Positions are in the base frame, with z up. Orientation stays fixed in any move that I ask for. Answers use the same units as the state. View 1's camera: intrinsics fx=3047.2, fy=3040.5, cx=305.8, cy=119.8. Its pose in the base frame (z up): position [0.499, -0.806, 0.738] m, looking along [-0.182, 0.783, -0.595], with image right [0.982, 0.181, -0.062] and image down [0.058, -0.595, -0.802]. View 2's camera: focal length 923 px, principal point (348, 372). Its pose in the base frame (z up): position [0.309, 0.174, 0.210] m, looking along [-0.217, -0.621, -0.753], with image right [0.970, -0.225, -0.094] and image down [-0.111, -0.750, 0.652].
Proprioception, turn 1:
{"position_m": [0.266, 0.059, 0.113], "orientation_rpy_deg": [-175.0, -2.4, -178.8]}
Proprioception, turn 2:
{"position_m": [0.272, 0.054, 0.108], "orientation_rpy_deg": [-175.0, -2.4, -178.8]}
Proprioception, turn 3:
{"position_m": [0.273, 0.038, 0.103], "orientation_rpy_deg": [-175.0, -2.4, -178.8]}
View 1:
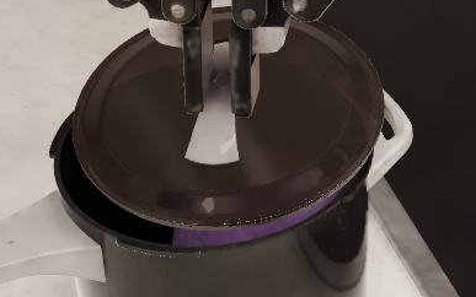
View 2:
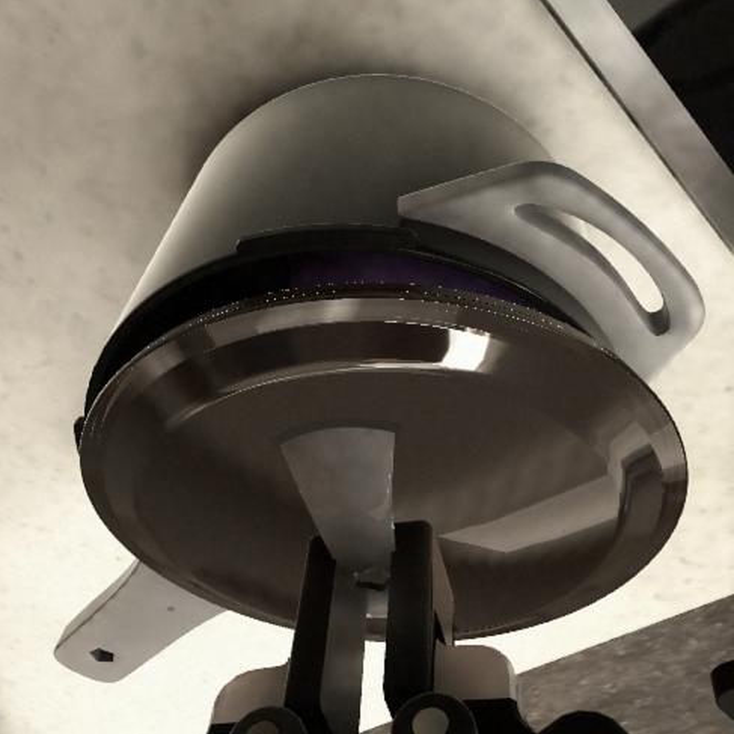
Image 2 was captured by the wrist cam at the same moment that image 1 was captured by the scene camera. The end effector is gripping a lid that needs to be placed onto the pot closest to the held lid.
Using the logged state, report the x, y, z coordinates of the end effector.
[0.273, 0.038, 0.103]

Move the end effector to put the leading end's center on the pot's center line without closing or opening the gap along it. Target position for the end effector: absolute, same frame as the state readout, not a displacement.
[0.267, 0.033, 0.103]

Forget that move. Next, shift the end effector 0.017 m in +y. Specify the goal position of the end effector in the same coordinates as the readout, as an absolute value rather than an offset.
[0.273, 0.055, 0.103]
